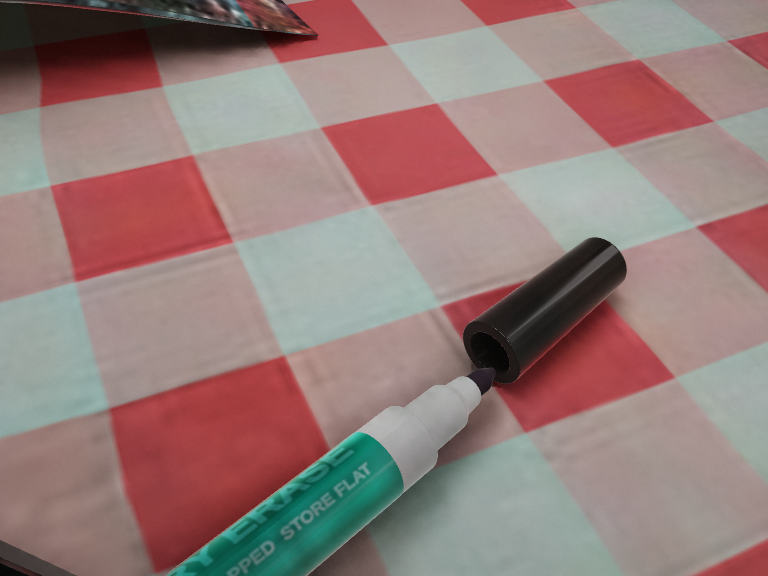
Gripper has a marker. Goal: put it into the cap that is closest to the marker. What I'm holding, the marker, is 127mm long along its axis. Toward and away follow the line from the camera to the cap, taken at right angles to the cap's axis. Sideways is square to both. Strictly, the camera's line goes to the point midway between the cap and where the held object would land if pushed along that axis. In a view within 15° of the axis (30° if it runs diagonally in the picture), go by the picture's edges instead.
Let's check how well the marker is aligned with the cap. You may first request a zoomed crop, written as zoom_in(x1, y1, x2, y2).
zoom_in(380, 280, 560, 460)
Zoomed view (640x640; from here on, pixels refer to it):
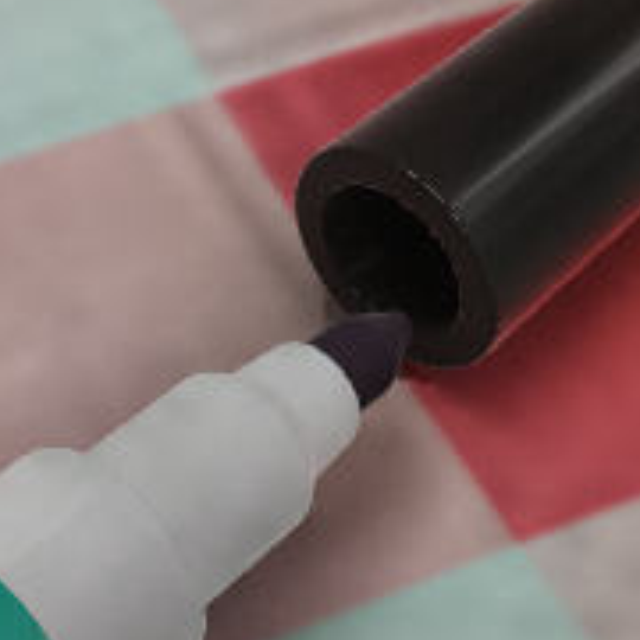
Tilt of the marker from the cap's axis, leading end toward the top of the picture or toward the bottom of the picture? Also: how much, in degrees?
Down, 1 degree
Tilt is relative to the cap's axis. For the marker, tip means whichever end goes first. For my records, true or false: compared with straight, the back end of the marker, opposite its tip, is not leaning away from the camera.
True
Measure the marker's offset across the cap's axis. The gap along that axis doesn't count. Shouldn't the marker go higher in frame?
Yes
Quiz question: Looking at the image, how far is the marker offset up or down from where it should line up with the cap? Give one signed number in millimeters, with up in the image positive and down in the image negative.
-3.3 mm
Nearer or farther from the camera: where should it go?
farther
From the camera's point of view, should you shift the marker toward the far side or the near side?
The far side
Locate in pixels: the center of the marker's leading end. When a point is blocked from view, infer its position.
[403, 321]
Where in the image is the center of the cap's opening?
[390, 261]
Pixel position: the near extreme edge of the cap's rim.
[428, 229]
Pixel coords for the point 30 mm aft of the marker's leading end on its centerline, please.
[64, 594]
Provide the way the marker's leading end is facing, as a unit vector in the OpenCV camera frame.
[0.70, -0.44, 0.56]
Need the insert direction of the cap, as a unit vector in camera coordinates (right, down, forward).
[0.71, -0.48, 0.51]
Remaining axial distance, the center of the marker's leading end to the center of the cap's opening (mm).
4.2 mm
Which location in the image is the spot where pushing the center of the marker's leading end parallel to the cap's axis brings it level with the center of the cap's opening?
[447, 285]
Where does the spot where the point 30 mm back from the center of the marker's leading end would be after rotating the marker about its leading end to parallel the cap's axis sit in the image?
[55, 609]
